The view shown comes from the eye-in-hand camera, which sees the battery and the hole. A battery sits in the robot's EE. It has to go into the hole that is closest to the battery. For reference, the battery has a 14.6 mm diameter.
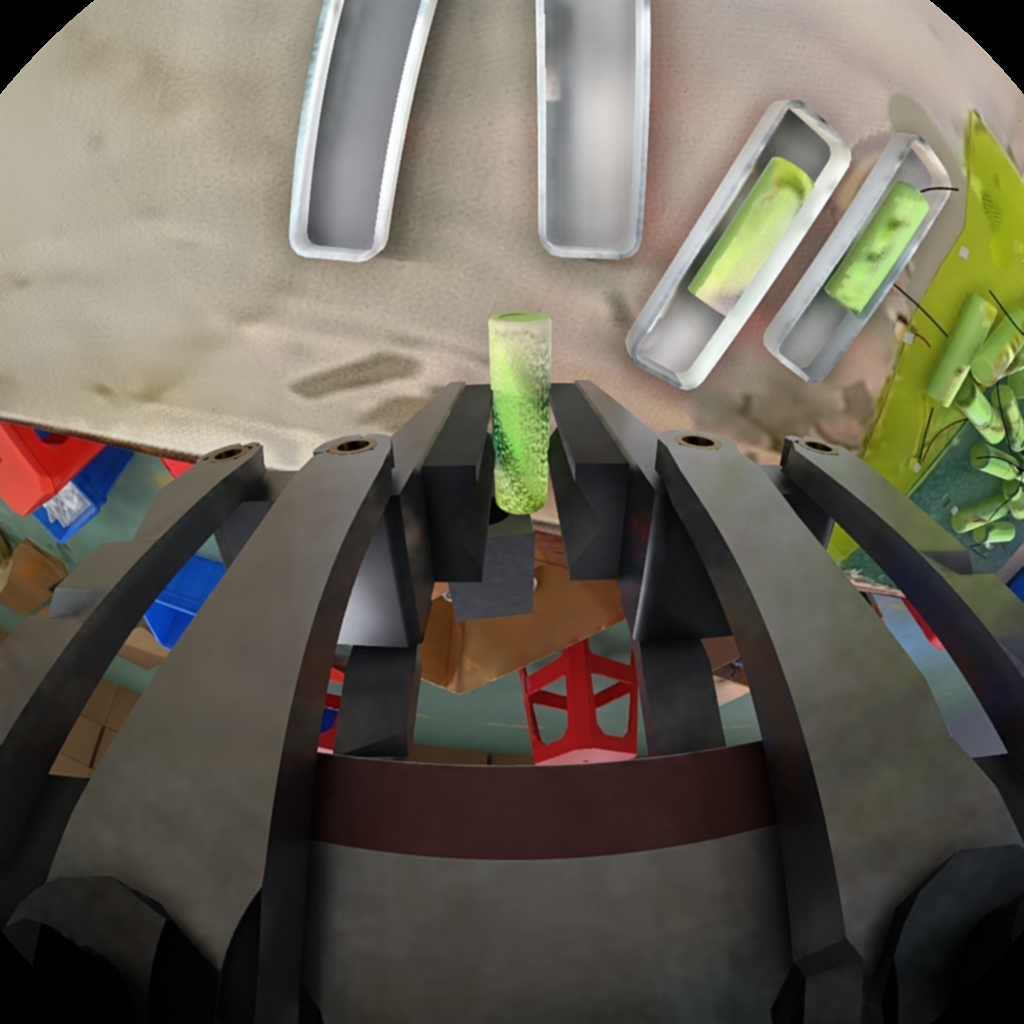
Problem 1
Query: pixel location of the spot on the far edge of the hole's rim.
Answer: (485, 487)

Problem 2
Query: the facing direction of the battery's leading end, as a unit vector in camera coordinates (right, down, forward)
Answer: [0.02, 0.81, 0.58]

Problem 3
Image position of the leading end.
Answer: (521, 500)

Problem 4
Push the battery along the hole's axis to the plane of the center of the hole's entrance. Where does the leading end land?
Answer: (521, 517)

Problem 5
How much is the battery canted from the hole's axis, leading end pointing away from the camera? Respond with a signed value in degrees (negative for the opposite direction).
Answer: -8

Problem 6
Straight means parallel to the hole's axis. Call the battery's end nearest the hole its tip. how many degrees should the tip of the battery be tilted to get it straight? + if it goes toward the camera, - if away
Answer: -8°

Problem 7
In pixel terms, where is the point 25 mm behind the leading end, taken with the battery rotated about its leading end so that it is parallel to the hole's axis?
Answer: (521, 427)

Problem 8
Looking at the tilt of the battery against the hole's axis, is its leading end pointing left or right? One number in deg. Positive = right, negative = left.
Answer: 0

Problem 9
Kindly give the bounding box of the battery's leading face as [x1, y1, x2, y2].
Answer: [495, 486, 547, 515]

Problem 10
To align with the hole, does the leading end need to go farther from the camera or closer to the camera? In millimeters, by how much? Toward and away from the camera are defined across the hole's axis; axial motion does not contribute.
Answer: 6 mm farther

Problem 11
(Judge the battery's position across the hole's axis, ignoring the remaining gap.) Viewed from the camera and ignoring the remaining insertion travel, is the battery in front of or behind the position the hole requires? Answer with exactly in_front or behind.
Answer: in_front

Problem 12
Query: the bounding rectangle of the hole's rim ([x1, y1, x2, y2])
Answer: [457, 487, 513, 525]
